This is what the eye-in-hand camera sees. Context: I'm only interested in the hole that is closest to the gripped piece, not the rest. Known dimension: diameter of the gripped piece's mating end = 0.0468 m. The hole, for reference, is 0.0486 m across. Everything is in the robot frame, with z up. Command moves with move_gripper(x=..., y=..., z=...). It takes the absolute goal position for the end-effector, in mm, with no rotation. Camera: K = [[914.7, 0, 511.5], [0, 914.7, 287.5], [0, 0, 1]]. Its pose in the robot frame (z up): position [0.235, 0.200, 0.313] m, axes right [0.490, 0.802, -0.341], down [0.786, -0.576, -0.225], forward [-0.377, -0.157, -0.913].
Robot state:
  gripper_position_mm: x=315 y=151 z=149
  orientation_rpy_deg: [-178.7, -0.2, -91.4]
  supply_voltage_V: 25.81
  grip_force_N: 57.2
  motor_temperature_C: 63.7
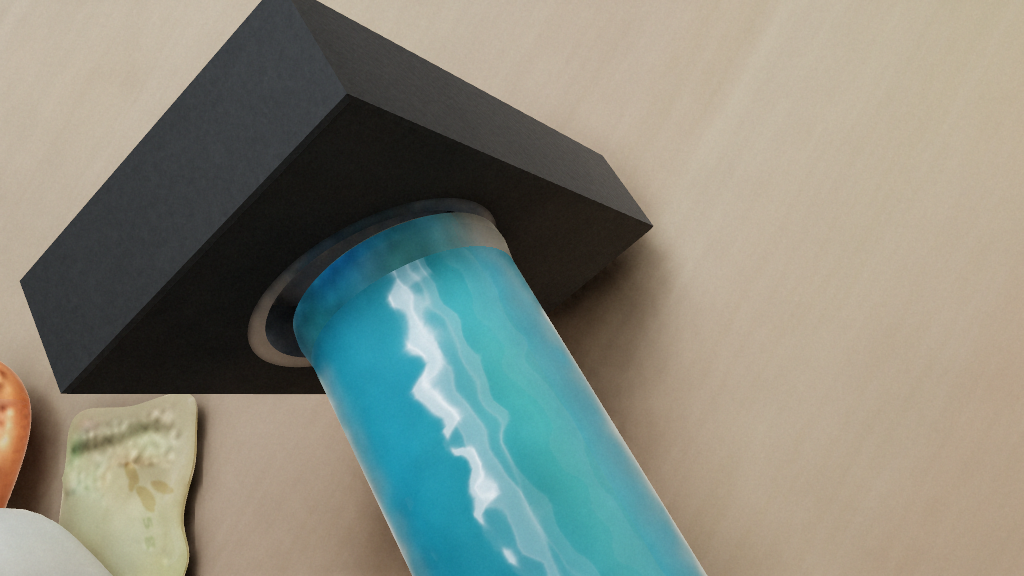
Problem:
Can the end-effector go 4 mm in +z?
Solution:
move_gripper(x=315, y=151, z=153)
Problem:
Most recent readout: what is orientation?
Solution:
[-178.7, -0.2, -91.4]
